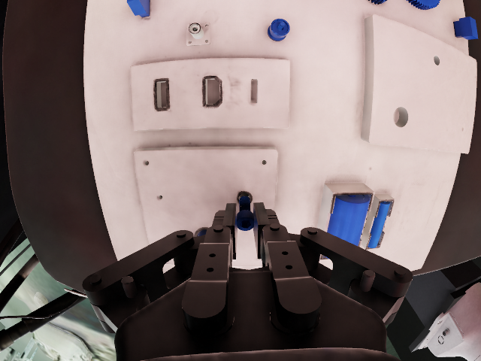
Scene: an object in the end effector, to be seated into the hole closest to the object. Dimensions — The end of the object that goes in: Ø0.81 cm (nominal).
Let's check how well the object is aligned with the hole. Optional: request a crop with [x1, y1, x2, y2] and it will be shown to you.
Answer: [230, 150, 330, 250]
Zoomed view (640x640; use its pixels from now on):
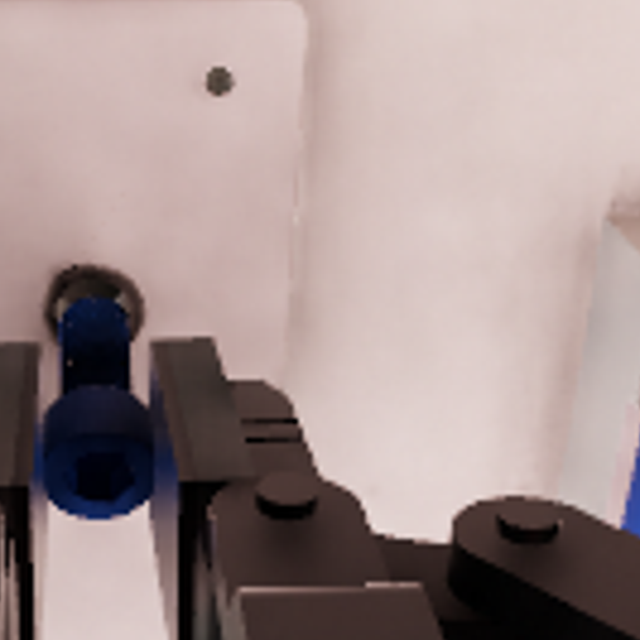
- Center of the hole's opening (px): (92, 311)
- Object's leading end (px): (93, 321)
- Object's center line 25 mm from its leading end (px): (98, 459)
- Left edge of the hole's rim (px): (56, 314)
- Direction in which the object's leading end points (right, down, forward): [-0.01, -0.51, 0.86]
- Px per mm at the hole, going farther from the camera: 7.4
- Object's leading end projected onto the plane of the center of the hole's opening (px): (92, 309)
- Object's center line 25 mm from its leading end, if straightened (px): (101, 424)
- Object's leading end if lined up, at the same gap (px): (93, 323)
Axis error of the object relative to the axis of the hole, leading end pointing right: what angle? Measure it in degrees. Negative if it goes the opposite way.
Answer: 1
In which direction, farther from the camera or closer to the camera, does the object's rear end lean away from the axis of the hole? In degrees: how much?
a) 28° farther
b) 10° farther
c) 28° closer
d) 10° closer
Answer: b
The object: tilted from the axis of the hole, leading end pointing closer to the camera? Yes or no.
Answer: Yes
